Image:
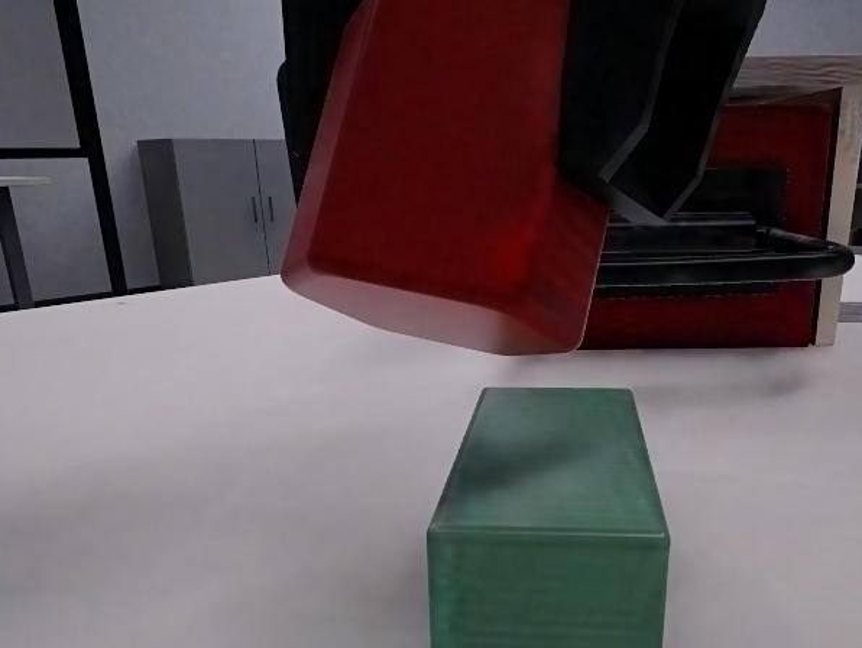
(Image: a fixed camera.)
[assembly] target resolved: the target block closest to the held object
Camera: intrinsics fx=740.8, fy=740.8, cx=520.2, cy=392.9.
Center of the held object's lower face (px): [428, 321]
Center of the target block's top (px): [553, 441]
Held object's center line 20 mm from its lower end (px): [460, 189]
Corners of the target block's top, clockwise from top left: [480, 385], [632, 386], [674, 534], [425, 530]
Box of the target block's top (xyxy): [425, 385, 674, 534]
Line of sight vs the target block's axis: 68°
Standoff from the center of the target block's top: 21.0 mm
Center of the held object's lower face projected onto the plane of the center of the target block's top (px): [436, 457]
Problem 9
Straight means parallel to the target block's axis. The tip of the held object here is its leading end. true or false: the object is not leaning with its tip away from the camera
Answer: true
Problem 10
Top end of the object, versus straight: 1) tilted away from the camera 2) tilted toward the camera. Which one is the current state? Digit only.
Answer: 1
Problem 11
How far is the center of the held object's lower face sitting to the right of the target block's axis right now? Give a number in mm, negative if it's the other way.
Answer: -18.2
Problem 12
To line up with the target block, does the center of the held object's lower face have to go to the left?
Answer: No
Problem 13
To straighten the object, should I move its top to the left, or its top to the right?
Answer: Top to the left
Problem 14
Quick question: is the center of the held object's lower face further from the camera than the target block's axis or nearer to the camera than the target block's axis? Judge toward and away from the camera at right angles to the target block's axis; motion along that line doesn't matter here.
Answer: Nearer
